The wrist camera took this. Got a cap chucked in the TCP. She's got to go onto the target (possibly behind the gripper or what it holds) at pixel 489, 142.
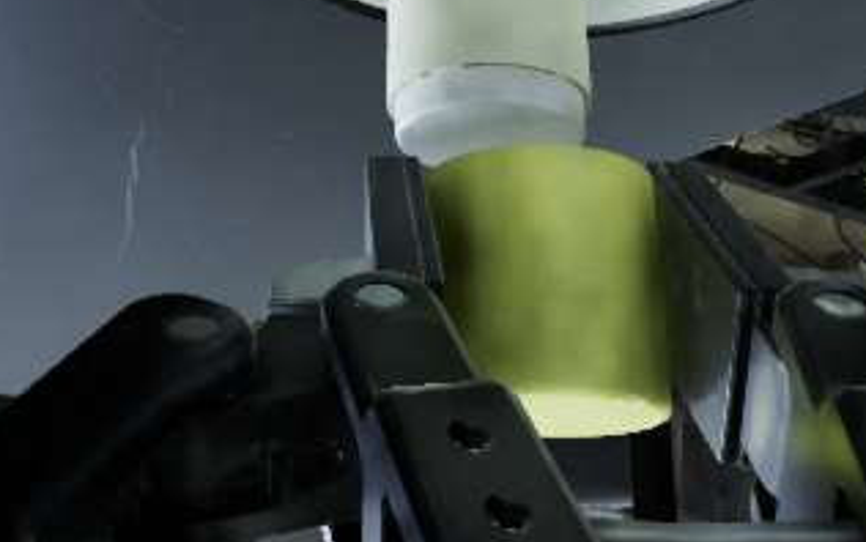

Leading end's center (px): (534, 185)
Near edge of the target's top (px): (486, 102)
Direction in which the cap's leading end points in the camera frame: [0.05, -0.88, 0.47]
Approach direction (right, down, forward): [0.06, -0.87, 0.49]
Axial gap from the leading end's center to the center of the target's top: 4 mm
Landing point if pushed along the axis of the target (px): (533, 156)
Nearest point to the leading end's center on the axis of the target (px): (489, 172)

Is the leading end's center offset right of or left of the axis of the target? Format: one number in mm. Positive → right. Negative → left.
6

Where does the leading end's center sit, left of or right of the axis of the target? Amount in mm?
Right, 6 mm

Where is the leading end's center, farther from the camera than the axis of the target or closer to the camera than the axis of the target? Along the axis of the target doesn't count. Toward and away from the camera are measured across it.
Farther

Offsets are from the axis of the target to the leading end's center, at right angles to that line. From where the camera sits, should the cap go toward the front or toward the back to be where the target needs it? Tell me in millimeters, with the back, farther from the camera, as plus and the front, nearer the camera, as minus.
-5 mm

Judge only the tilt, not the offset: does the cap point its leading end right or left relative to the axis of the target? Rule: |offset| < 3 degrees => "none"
none
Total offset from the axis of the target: 8 mm
